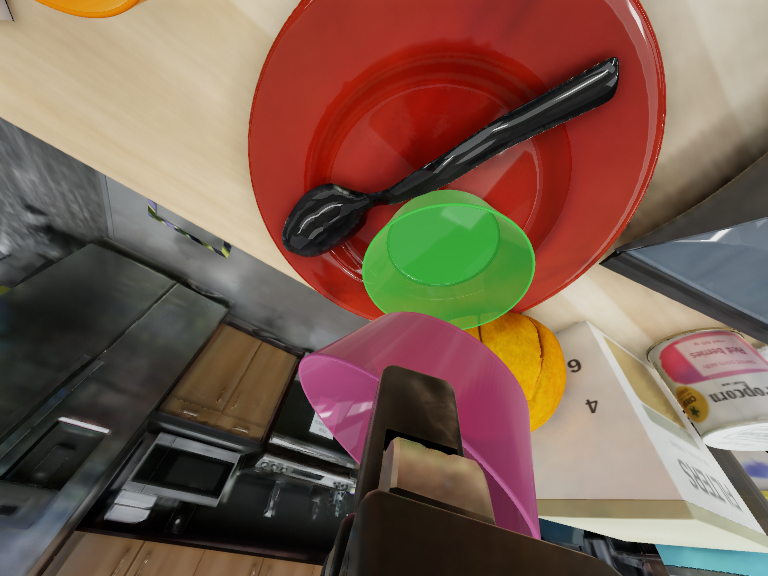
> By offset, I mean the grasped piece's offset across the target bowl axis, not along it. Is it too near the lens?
No
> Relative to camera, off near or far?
Far
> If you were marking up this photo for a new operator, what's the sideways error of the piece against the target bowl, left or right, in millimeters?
Left, 7 mm
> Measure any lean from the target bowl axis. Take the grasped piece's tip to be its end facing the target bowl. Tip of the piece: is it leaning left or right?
Right.
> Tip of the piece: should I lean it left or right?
Left.
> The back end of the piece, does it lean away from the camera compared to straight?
No
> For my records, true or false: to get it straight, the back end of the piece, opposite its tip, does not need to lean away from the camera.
False
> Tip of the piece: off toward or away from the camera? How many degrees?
Away, 11.0°
